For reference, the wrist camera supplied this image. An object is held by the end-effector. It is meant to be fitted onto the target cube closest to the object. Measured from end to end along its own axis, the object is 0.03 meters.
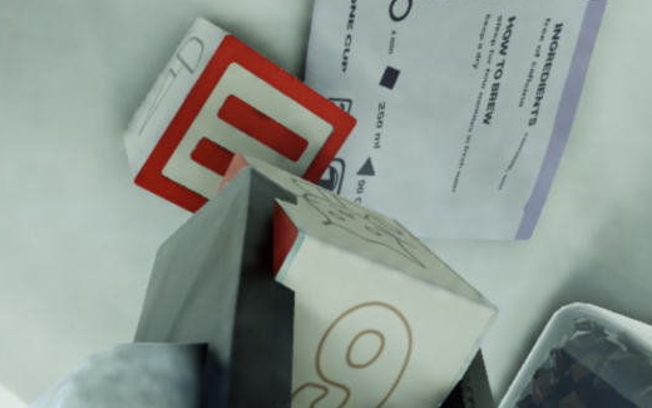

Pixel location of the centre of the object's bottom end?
(277, 267)

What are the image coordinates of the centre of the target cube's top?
(251, 150)

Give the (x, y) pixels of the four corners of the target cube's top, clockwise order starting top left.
(227, 31), (361, 120), (272, 254), (130, 184)

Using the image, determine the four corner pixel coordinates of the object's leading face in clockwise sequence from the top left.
(237, 148), (394, 218), (312, 367), (148, 321)

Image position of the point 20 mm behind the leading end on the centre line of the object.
(319, 336)

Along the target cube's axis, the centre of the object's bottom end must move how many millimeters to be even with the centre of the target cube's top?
15.9 mm

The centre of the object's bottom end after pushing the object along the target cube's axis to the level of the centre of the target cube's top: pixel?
(254, 227)

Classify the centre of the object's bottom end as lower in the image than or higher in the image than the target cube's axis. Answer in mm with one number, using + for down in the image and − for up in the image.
14.6

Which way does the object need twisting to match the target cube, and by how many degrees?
Clockwise, 6°

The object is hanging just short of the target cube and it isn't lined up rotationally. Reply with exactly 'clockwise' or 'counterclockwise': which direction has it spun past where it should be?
counterclockwise

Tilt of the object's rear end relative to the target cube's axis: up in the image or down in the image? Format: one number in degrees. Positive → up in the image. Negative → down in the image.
1

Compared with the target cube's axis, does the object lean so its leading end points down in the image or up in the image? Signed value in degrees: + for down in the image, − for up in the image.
1

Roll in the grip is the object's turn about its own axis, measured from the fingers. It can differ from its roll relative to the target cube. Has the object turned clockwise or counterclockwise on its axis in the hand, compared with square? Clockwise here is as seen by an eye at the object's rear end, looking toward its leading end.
Counterclockwise

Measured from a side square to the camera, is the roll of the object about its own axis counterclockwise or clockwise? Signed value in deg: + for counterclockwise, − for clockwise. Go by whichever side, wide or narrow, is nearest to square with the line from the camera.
34
